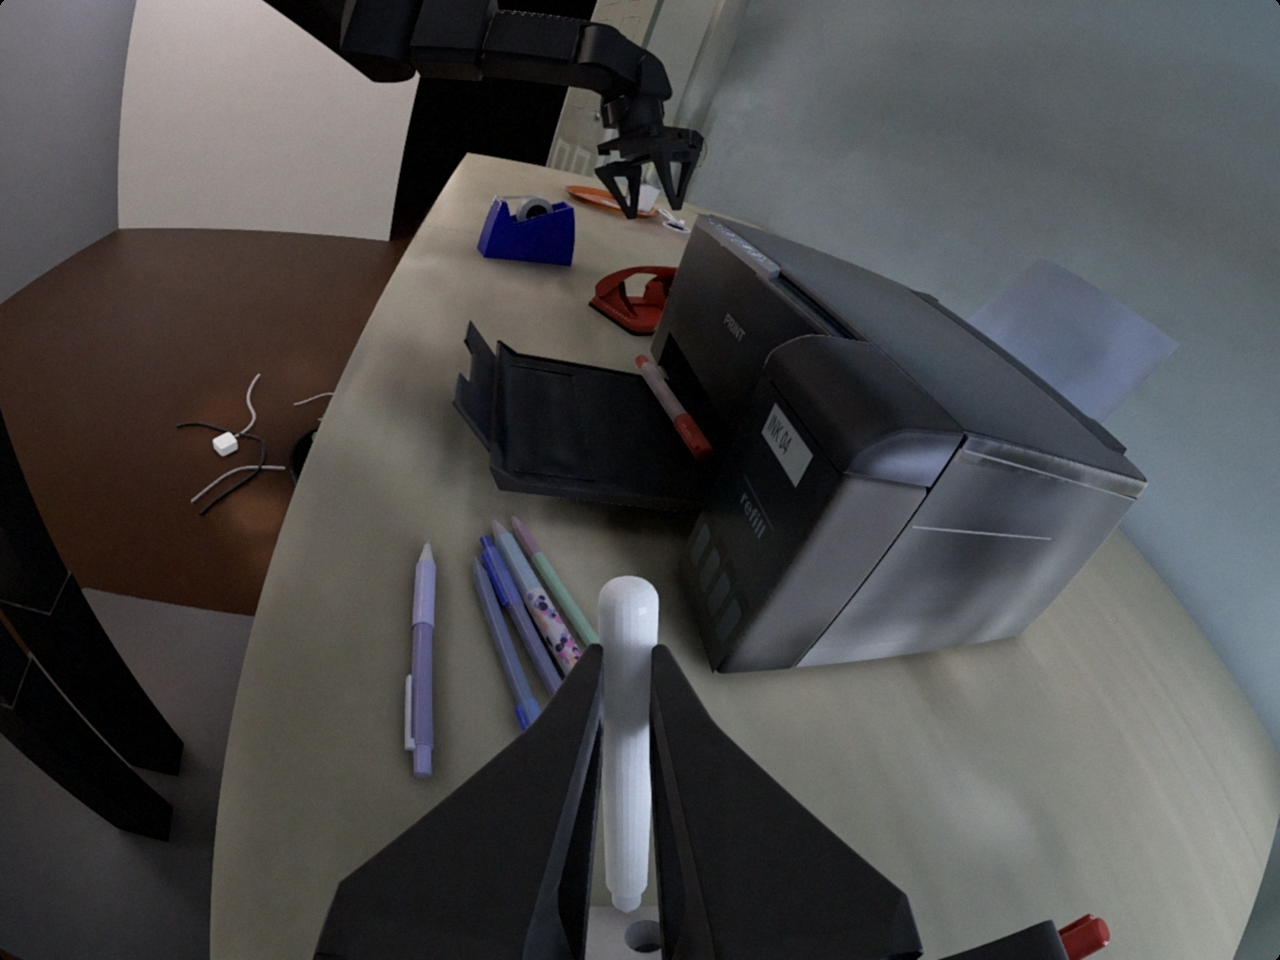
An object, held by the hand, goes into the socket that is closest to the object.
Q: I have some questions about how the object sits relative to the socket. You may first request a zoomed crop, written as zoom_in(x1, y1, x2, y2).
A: zoom_in(550, 800, 710, 960)
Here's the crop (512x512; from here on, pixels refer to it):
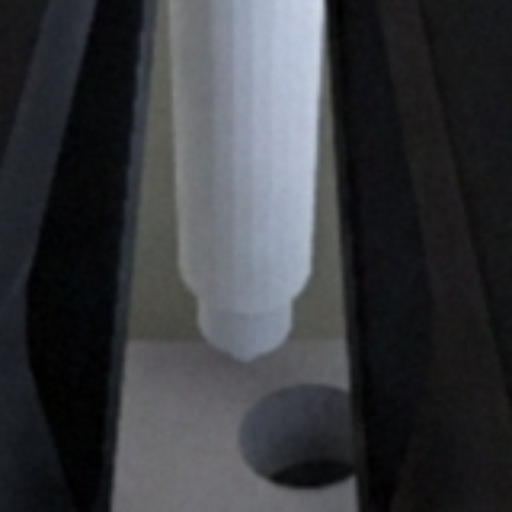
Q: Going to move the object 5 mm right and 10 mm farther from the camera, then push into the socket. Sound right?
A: No. That move goes the wrong way. Swing the object's tail end 5 degrees left and 6 degrees farther from the camera, pivoting on its leading end. Move the object 5 mm right and 10 mm closer to the camera. Then slide it straight in.
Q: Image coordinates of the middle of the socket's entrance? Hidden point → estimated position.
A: (308, 435)
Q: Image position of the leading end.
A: (245, 355)
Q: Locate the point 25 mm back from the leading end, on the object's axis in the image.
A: (245, 222)
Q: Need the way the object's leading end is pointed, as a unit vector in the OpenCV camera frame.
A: [-0.02, 0.97, 0.25]
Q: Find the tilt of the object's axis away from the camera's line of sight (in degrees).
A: 31
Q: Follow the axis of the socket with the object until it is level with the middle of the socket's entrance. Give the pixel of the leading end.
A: (246, 363)
